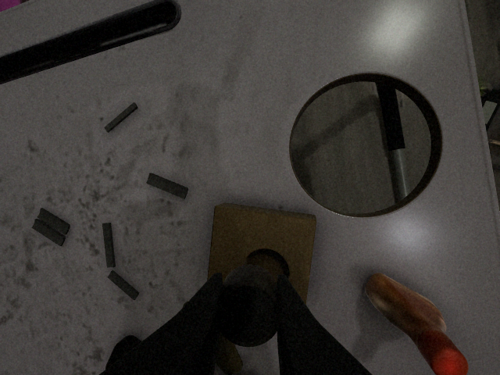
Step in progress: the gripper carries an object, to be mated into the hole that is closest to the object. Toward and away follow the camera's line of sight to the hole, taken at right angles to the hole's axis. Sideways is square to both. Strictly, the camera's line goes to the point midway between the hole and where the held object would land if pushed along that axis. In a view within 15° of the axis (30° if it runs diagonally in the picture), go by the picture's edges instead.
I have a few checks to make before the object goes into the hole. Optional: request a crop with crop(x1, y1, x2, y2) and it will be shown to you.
crop(200, 190, 330, 320)
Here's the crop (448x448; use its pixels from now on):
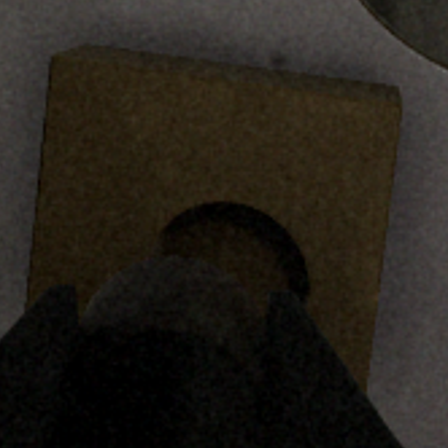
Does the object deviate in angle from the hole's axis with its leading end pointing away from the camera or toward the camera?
Away
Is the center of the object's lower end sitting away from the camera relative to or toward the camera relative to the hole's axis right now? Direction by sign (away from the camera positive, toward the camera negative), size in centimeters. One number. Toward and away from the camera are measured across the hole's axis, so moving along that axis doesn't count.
-0.20
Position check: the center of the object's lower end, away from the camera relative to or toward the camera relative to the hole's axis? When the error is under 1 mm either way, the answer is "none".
Toward
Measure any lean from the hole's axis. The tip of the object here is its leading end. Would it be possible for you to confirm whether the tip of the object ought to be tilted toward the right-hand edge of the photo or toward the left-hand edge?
It ought to be tilted toward the right-hand edge.
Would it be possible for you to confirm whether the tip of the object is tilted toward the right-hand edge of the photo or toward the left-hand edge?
It is tilted toward the left-hand edge.
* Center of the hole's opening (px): (226, 282)
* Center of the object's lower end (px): (173, 350)
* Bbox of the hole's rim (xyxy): [146, 201, 309, 362]
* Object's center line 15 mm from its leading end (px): (167, 408)
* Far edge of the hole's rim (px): (193, 353)
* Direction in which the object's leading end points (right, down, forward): [0.04, -0.02, 1.00]
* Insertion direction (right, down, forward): [0.21, -0.04, 0.98]
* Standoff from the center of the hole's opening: 3.24 cm
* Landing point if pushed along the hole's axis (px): (215, 263)
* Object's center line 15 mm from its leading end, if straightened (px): (144, 408)
